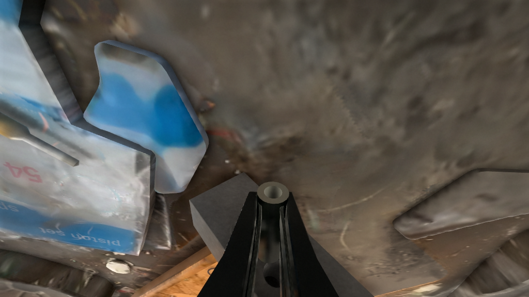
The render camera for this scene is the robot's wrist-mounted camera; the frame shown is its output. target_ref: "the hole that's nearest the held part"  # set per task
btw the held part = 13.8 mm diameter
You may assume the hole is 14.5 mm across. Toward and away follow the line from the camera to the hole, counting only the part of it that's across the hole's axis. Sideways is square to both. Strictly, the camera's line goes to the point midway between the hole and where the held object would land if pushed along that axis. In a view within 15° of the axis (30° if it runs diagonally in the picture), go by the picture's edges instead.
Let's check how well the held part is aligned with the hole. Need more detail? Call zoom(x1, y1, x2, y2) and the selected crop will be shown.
zoom(170, 137, 330, 297)
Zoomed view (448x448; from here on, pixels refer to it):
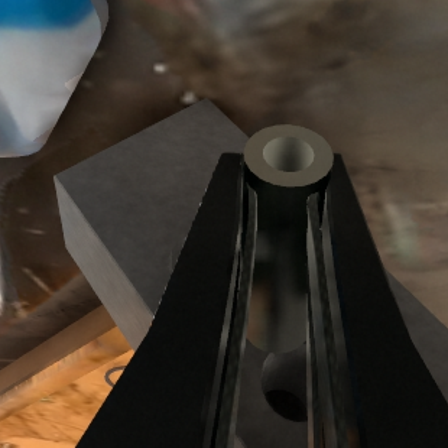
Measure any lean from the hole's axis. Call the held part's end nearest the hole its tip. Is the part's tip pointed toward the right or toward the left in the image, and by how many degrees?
Toward the right, 7°
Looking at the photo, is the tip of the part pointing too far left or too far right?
It's pointing too far right.
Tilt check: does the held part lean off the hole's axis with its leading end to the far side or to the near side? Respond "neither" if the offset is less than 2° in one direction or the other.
near side
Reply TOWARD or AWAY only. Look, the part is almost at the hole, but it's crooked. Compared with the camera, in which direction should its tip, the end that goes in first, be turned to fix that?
AWAY
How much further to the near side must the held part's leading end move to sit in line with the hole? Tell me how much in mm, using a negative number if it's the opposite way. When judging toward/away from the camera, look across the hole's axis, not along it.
+3
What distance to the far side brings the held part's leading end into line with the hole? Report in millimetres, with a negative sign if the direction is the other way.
-3
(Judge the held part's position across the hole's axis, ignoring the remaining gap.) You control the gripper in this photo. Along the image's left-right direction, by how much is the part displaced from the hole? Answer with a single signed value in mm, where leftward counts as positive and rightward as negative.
+7 mm
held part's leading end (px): (276, 317)
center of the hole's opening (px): (296, 380)
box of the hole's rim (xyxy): [261, 342, 332, 421]
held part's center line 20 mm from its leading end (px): (281, 248)
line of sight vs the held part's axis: 33°
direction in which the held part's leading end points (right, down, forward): [-0.03, 0.86, 0.51]
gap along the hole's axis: 14 mm
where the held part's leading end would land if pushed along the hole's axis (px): (267, 350)
